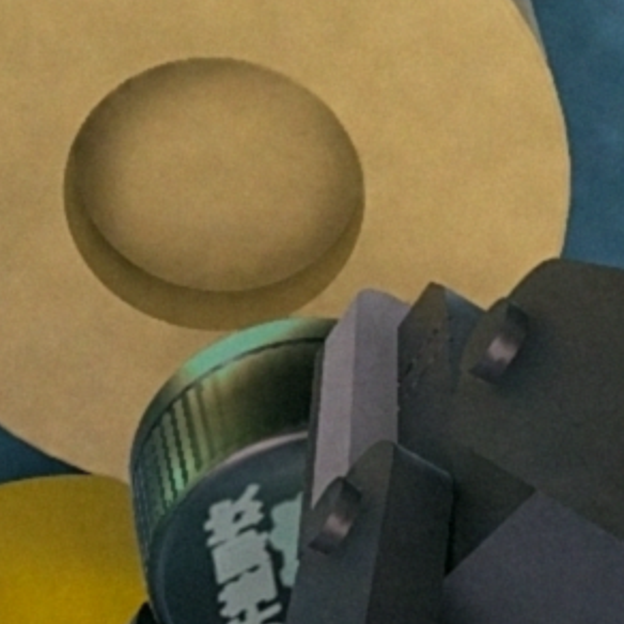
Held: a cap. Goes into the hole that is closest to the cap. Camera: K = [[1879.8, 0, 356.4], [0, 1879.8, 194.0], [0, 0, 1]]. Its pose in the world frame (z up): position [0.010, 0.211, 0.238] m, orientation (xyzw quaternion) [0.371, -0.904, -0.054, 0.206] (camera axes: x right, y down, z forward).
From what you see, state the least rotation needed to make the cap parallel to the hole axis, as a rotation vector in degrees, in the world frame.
[-6, 11, -3]

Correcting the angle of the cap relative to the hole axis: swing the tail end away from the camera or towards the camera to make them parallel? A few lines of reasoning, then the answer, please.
Leading end at (292, 454)
10 mm back along its center line: (313, 521)
If it were straight, that would be at (289, 515)
The difference has a component of 5.5 px away from the camera
At about 9.42 px/mm, that's 5.5 / 9.42 = 0.6 mm
Its tail end leans asin(0.6 / 10) = 3° that way, so its leading end points towards the camera
Final answer: towards

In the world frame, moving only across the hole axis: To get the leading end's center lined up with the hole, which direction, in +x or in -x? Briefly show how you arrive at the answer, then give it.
Move right ≈ -10.2 mm, along [-0.72, -0.63, 0.31]
Move away from the camera ≈ -9.6 mm, along [-0.69, 0.70, -0.18]
x: -10.2 × -0.72 + -9.6 × -0.69 = 14.0 mm
Final answer: +x

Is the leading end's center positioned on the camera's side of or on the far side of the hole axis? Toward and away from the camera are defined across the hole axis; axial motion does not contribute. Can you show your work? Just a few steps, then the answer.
Leading end at (292, 454), hole at (214, 198)
Gap along the axis ≈ 34.2 mm
Pushed straight in, it lands at (299, 286)
Its miss has a component of 79.3 px away from the camera
Scale that way ≈ 8.23 px/mm
Offset = 79.3 / 8.23 = 9.6 mm
Final answer: far side

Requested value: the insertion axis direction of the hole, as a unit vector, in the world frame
[-0.10, -0.35, -0.93]

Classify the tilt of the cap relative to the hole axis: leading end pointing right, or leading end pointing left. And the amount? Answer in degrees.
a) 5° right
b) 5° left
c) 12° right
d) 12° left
d

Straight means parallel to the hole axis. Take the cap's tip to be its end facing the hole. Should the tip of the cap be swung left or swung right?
It should be swung right.

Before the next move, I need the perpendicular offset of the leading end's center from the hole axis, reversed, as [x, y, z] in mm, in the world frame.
[13.9, -0.4, -1.4]
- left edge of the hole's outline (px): (62, 184)
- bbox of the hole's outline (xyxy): [63, 57, 364, 330]
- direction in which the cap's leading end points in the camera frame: [-0.22, -0.48, 0.85]
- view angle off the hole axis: 25°
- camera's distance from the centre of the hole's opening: 20.3 cm
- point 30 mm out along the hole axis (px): (194, 333)
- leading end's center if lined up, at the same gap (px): (191, 355)
